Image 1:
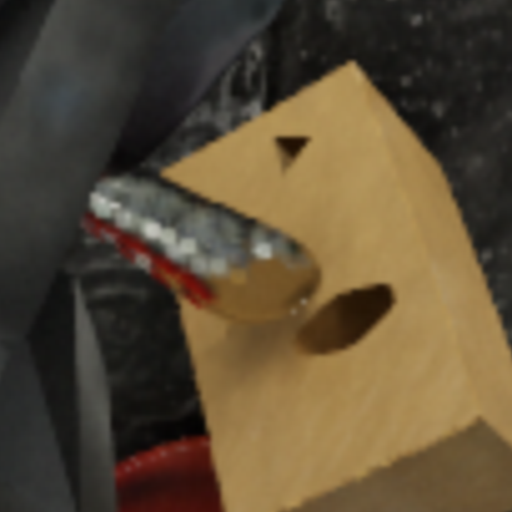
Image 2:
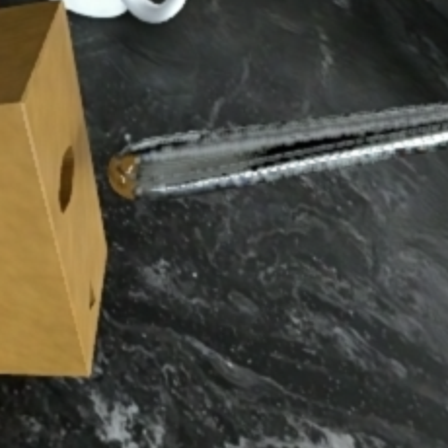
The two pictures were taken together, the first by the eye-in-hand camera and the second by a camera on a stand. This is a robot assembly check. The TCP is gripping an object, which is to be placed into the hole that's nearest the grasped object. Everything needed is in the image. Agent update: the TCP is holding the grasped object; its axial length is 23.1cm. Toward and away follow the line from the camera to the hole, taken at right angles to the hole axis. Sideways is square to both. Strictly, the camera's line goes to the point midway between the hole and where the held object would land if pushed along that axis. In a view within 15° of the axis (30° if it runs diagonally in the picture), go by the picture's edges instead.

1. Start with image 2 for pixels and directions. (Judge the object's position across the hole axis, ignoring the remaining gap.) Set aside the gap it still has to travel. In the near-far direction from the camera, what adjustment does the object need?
Move it nearer the camera.
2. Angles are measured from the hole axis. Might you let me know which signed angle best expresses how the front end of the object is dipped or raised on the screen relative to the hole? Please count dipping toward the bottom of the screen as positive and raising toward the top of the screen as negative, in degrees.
+5°
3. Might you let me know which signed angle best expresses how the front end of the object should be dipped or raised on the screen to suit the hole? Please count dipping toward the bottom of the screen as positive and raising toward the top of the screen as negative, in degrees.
-5°
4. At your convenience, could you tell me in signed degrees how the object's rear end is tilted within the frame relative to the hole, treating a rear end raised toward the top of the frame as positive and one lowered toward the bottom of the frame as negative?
+5°
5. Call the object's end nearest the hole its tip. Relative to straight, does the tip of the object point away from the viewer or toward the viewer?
toward
